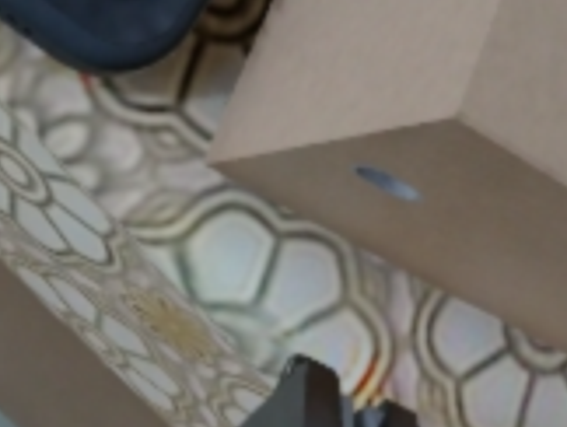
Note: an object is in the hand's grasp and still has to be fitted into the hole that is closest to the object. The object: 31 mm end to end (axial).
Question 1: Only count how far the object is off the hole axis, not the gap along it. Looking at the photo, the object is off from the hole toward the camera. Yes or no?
Yes
